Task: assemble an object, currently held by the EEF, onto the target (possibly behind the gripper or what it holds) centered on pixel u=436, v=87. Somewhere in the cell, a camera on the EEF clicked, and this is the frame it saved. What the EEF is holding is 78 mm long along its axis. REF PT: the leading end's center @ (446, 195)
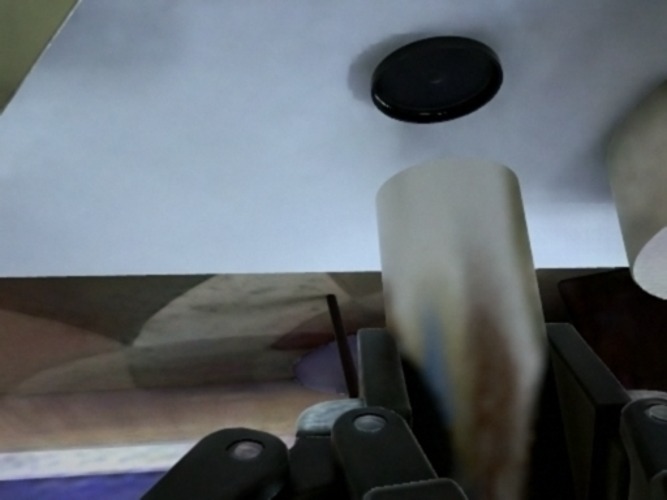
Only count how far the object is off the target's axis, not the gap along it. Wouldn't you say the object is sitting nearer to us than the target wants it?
Yes

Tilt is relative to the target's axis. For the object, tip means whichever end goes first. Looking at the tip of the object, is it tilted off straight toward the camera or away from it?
Away

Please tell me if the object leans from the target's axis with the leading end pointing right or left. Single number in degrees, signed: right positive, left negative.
0.6

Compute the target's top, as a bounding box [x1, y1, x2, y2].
[371, 45, 503, 124]

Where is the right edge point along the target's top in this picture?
(503, 75)

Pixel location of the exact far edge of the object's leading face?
(451, 227)

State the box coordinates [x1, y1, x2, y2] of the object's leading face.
[375, 157, 518, 228]

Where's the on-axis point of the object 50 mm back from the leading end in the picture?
(477, 420)

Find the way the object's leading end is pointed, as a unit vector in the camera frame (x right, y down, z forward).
[-0.06, -0.90, 0.43]

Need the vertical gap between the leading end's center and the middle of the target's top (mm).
35.1 mm

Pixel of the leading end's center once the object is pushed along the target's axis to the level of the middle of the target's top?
(427, 65)
